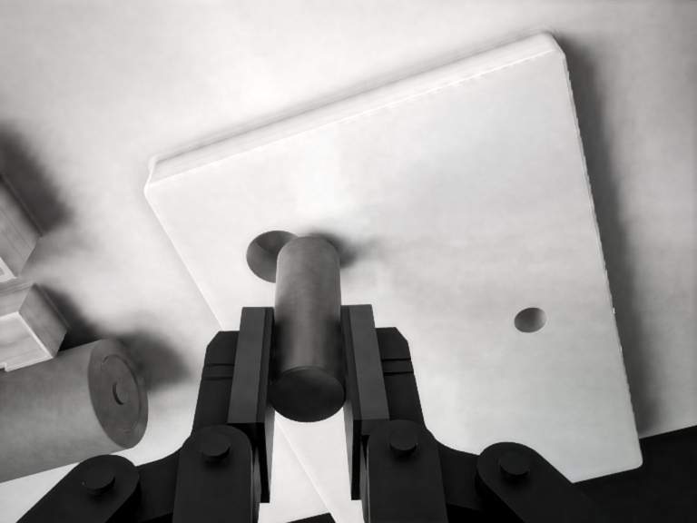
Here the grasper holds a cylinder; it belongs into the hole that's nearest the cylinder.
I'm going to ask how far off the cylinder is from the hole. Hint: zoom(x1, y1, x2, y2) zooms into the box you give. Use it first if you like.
zoom(170, 130, 470, 430)
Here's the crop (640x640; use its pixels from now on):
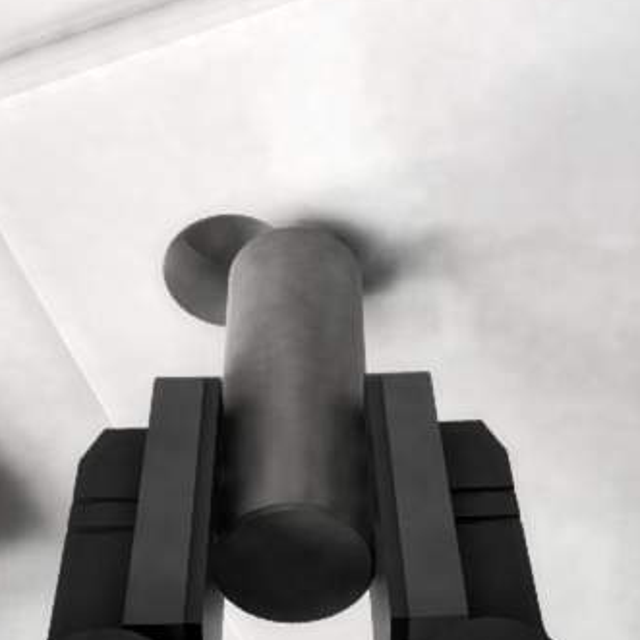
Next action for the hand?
Shift the cylinder 7.7 mm to the left and 2.1 mm further from the camera. Then guide it straight in.
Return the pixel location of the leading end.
(295,280)
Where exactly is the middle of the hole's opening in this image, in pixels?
(232,272)
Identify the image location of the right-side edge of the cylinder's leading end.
(360,283)
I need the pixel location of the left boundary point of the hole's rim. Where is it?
(163,267)
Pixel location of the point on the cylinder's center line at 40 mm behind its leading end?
(294,503)
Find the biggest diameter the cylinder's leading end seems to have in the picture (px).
132 px
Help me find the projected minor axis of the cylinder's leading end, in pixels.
109 px
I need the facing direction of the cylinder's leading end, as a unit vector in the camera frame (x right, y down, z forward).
[-0.04, -0.56, 0.83]
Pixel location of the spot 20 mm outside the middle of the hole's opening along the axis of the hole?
(222,373)
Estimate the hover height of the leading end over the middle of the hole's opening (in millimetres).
3.7 mm
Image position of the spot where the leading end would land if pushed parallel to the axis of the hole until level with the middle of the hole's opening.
(295,262)
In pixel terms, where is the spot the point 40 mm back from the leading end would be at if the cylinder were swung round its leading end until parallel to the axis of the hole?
(285,508)
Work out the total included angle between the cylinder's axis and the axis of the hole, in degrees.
2 degrees
